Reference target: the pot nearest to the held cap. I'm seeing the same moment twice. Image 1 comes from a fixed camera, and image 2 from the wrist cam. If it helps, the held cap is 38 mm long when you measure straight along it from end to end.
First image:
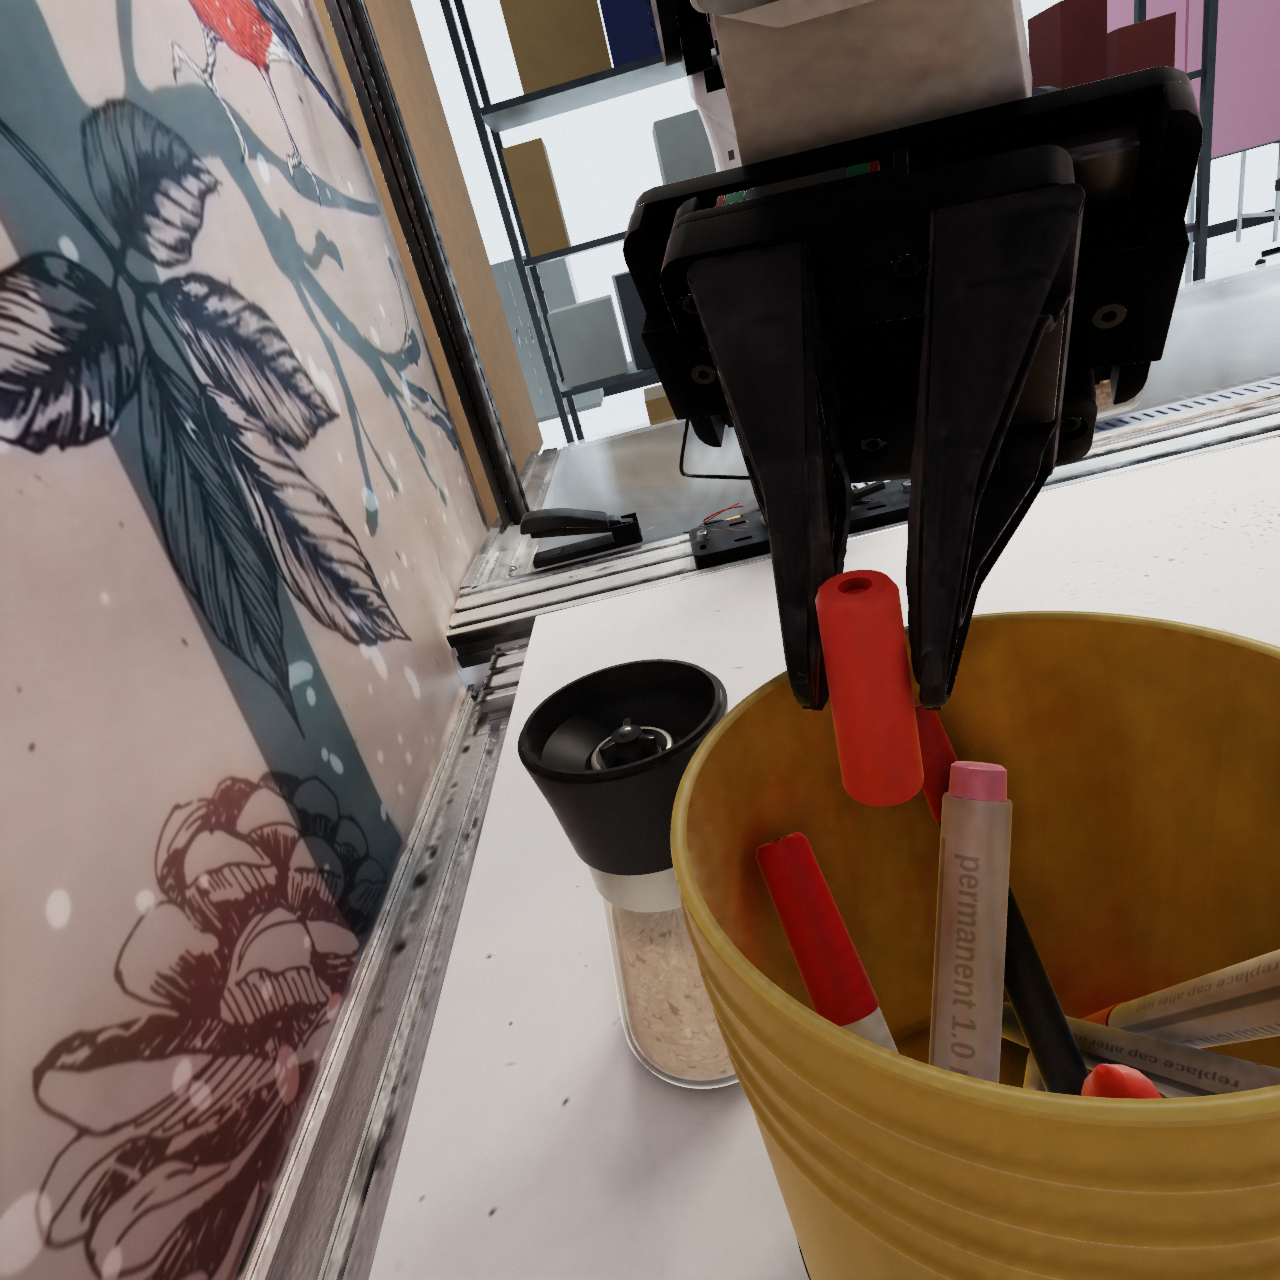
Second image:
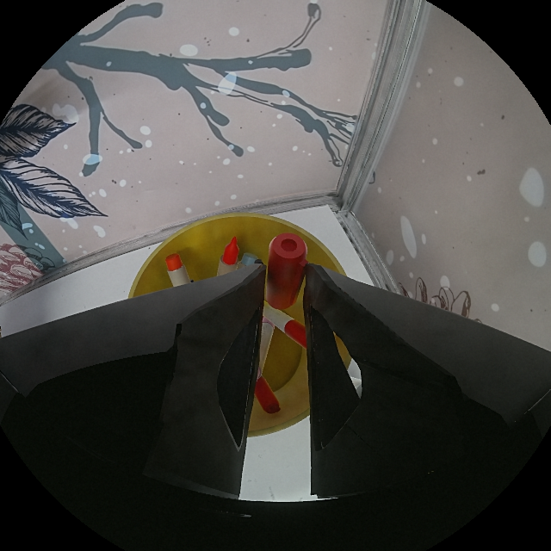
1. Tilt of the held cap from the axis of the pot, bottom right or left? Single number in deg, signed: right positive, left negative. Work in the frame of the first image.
-0.4
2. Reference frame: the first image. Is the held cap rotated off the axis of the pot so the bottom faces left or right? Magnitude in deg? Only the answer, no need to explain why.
Left, 0.4°
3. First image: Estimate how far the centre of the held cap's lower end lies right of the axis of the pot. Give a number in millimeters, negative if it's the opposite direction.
-21
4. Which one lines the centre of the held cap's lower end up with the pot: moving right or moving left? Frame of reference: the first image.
Right
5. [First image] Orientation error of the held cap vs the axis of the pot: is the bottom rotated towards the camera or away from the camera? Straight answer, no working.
Away
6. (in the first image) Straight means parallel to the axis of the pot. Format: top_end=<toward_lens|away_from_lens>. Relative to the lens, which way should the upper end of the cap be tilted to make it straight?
top_end=away_from_lens
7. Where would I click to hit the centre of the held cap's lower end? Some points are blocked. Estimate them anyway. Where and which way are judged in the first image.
(882, 780)
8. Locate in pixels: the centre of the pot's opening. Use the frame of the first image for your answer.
(1015, 772)
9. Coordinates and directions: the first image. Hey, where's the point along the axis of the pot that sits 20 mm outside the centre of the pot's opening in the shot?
(1009, 669)
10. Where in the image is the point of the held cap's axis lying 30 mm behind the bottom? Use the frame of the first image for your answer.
(861, 631)
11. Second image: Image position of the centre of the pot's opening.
(234, 306)
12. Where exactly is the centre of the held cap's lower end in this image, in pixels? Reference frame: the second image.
(280, 296)
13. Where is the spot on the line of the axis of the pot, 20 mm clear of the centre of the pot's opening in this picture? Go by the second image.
(228, 288)
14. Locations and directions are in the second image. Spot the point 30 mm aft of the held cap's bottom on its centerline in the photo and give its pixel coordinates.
(286, 259)
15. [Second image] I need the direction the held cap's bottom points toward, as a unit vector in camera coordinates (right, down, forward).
[-0.05, 0.51, 0.86]
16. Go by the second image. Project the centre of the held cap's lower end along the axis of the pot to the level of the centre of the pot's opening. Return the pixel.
(279, 298)
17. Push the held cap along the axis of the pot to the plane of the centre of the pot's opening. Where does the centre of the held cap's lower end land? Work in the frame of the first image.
(884, 790)
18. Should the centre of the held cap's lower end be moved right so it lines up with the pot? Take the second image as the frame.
No
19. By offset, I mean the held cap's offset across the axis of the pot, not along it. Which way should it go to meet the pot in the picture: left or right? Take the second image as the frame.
Left
